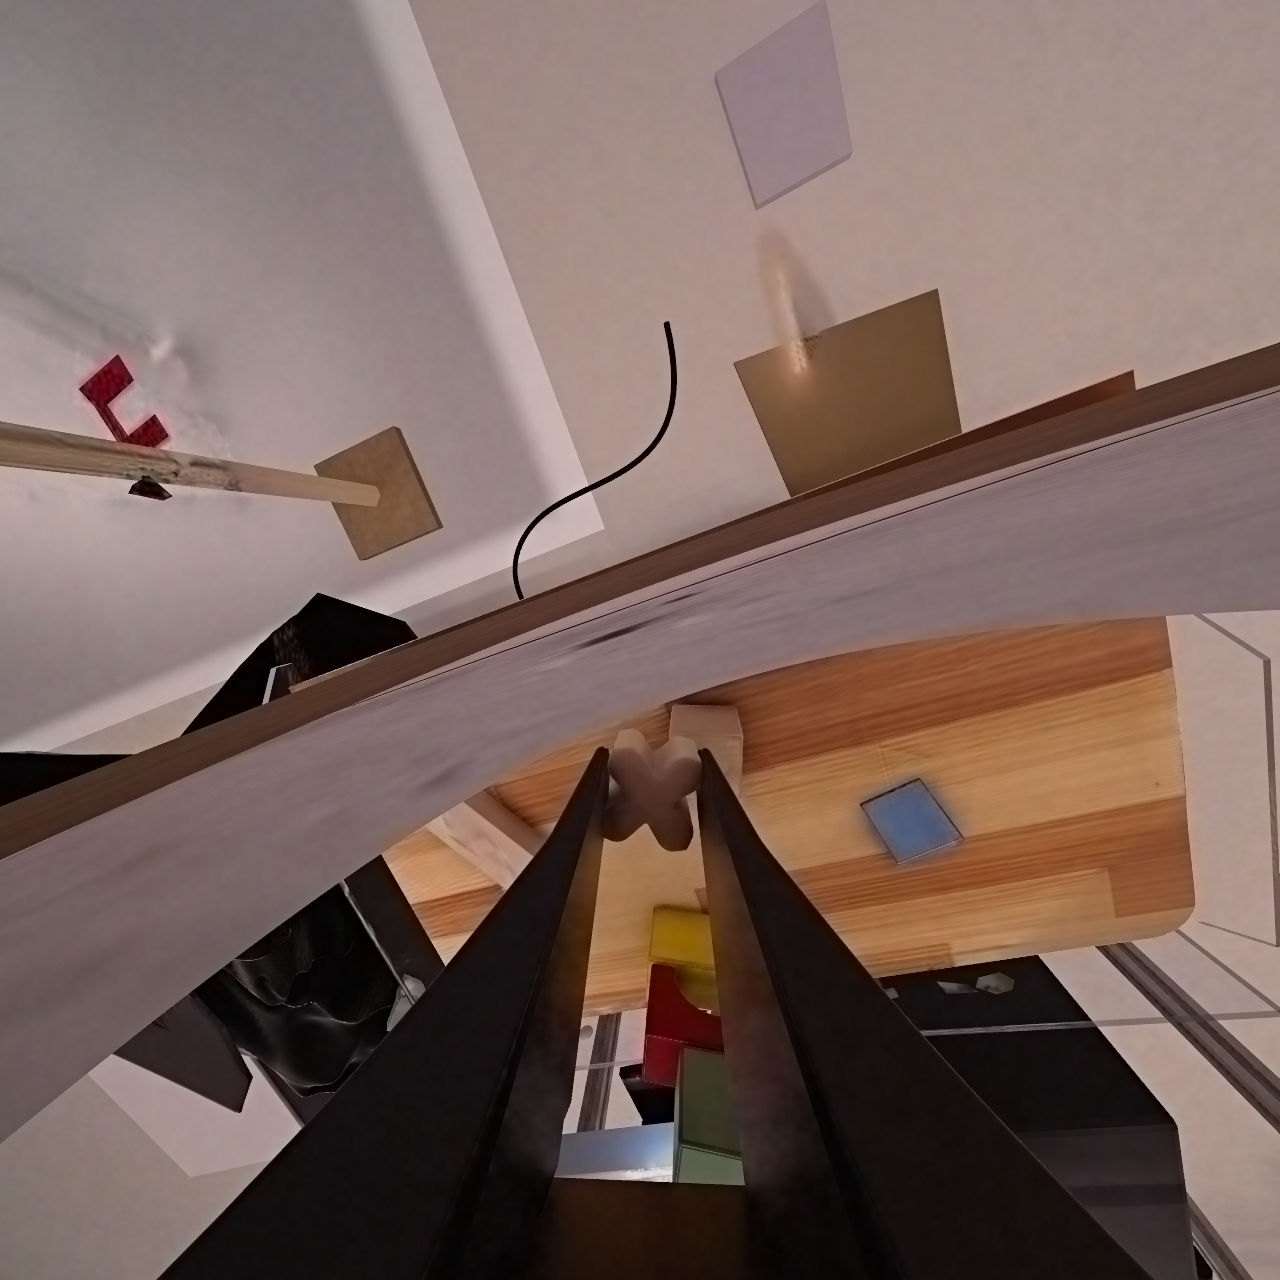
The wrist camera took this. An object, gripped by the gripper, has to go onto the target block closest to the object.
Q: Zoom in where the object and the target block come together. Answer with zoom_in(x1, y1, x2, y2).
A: zoom_in(490, 590, 810, 910)
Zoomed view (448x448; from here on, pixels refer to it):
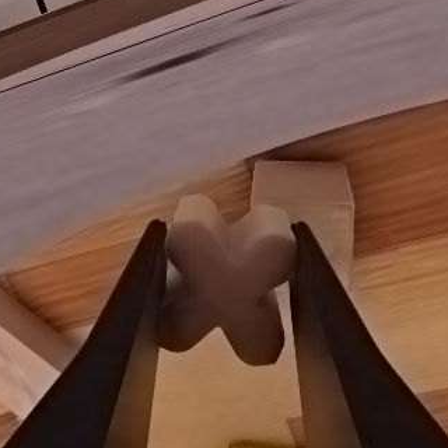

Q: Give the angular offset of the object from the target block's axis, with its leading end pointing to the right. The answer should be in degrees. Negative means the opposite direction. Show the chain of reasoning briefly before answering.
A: Leading end at [225, 253]
20 mm back along its center line: [224, 285]
If it were straight, that would be at [215, 310]
The difference has a component of 8.2 px to the right
At about 5.09 px/mm, that's 8.2 / 5.09 = 1.6 mm
Its tail end leans asin(1.6 / 20) = 5° that way, so its leading end points to the left
Final answer: -5

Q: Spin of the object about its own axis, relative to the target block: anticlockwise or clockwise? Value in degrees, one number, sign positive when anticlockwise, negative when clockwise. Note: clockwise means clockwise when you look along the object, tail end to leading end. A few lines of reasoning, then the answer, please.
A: Across its leading end, its midline runs from [170, 244] to [281, 262]
Matched to the target block, that would run from [169, 253] to [281, 253]
So it's rolled about 9° clockwise
Final answer: -9

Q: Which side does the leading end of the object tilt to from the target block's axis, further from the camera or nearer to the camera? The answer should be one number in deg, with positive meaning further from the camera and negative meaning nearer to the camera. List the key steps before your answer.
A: If it were straight, the object would be seen about 33° from end-on
It's seen about 17° from end-on
Its tail end leans 33 - 17 = 16° nearer to the camera, so its leading end points further from the camera
Final answer: +16

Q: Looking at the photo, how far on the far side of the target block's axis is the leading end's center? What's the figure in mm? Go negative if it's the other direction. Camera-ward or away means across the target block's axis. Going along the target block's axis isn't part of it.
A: -18.8

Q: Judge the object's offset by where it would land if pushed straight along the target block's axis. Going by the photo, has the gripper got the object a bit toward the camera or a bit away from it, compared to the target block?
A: A bit toward the camera, 18.8 mm.

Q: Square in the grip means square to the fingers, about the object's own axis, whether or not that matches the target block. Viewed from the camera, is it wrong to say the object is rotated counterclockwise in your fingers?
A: Yes

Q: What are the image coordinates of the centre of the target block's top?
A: [301, 248]

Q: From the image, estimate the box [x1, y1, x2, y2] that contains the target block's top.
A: [250, 200, 355, 296]

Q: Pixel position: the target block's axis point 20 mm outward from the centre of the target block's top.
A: [304, 291]

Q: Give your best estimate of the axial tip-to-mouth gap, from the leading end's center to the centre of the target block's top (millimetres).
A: 35.1 mm

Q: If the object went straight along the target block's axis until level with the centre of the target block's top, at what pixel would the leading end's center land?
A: [237, 185]
